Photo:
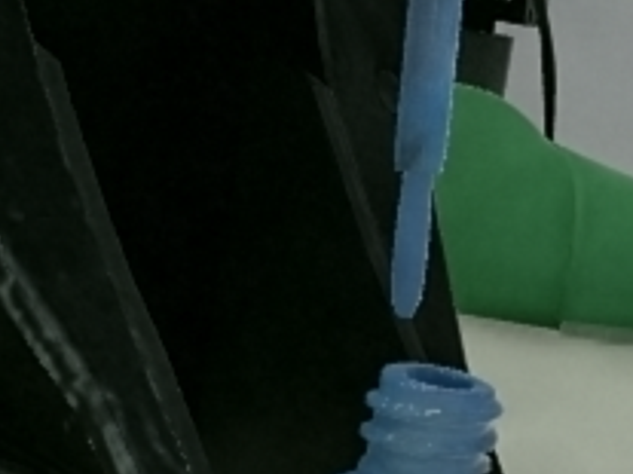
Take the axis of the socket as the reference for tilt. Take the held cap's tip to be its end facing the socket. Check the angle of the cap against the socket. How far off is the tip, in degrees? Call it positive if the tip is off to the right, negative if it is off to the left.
+4°
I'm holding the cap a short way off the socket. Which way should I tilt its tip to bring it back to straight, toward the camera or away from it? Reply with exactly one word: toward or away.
away
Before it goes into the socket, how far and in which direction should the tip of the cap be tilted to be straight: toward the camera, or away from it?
4° away from the camera
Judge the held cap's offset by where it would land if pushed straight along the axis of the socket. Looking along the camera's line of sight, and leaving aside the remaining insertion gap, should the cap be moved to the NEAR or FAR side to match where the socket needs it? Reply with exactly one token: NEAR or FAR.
NEAR
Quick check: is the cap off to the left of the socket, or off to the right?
It's off to the left.
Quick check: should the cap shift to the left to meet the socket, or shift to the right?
It should shift to the right.
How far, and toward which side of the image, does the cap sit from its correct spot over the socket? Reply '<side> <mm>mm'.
left 4mm
